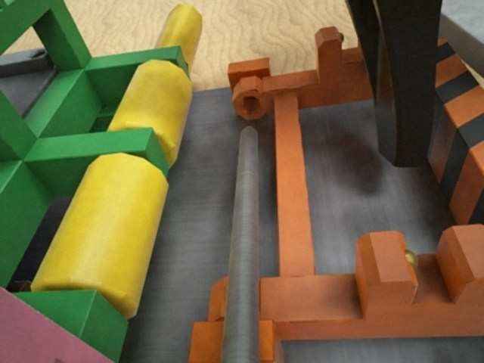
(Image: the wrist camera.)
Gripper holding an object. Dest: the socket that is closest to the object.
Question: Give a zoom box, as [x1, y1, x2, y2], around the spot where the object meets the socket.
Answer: [210, 80, 330, 200]
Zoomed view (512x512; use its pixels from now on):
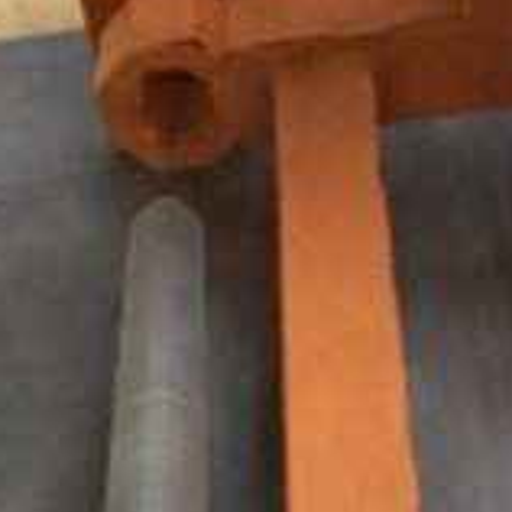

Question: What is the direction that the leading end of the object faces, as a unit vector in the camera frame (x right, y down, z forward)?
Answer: [0.03, -0.54, 0.84]

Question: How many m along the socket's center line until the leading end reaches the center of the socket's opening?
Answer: 0.0094 m

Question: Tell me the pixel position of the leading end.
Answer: (167, 209)

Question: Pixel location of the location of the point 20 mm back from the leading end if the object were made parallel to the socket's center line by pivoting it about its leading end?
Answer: (160, 378)

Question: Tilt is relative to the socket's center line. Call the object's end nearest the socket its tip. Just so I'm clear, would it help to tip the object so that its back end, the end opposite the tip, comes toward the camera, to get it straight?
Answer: No

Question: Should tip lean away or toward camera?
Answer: toward

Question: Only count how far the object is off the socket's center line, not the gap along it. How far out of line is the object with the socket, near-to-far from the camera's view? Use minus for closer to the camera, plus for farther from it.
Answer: +3.6 mm

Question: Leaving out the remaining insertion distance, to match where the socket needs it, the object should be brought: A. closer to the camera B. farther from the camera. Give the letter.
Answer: A

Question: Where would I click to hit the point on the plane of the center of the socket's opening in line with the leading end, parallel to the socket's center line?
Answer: (170, 142)

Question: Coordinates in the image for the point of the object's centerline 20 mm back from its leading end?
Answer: (163, 324)

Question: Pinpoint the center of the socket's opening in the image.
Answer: (174, 108)

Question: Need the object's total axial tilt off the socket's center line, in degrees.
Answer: 15
